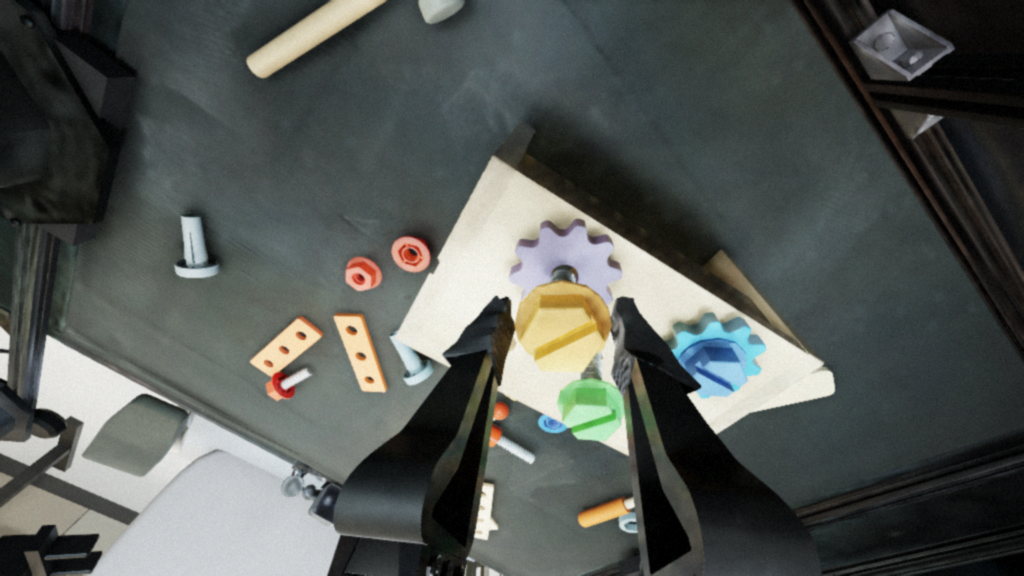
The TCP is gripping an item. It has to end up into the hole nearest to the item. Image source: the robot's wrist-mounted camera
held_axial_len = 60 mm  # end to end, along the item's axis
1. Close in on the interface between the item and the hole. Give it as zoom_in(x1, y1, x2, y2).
zoom_in(510, 220, 620, 330)
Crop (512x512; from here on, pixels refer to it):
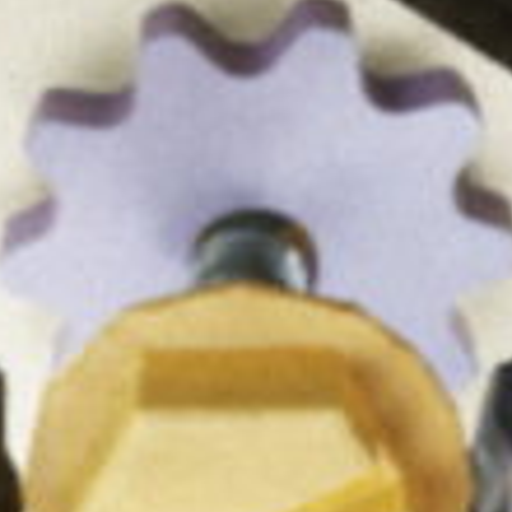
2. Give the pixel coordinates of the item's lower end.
[250, 277]
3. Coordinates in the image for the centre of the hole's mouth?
[253, 266]
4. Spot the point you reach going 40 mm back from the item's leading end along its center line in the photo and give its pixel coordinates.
[248, 450]
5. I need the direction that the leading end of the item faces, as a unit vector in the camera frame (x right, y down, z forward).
[0.14, -0.37, 0.92]
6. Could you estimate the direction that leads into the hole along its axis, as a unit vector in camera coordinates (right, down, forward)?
[0.11, -0.52, 0.85]
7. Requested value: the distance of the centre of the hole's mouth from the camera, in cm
17.8 cm
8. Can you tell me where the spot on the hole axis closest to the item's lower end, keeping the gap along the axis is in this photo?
[253, 277]
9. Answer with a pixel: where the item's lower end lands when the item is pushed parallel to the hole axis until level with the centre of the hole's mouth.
[250, 266]
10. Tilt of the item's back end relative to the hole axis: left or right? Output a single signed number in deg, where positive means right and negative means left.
-1
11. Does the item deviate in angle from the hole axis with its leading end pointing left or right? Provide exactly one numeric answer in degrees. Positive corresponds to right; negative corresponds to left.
1
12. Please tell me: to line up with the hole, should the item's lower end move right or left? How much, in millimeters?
Right, 0.3 mm
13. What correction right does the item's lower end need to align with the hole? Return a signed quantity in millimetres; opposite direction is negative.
0.3
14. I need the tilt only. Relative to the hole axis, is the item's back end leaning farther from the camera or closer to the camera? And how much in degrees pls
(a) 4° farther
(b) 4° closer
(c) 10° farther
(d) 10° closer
d
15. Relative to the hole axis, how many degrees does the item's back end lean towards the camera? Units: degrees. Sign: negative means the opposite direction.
10
